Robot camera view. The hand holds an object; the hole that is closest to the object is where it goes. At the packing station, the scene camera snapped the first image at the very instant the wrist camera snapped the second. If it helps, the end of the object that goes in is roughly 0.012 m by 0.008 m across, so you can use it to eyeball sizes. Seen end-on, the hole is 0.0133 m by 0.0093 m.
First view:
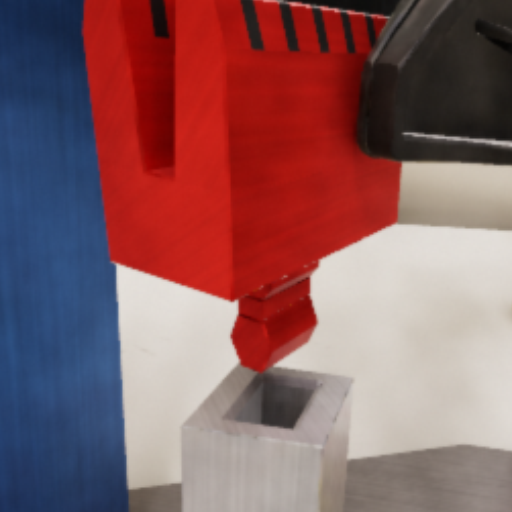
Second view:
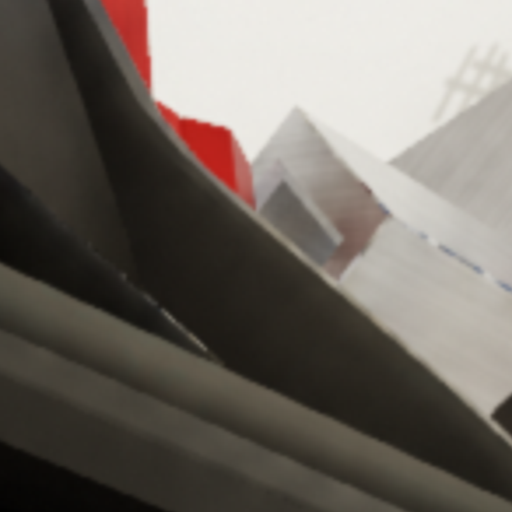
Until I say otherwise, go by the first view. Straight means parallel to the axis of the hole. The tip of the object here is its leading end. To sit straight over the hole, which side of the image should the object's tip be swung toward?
Left

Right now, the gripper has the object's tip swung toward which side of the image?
Right

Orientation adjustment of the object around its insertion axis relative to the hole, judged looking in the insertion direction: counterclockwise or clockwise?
counterclockwise

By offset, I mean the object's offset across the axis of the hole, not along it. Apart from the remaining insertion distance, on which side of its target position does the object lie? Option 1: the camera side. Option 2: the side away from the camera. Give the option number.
2

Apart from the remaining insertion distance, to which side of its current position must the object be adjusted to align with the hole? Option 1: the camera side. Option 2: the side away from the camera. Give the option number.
1

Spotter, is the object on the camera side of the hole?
No

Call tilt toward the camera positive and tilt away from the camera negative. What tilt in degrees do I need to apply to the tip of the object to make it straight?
+4.5°
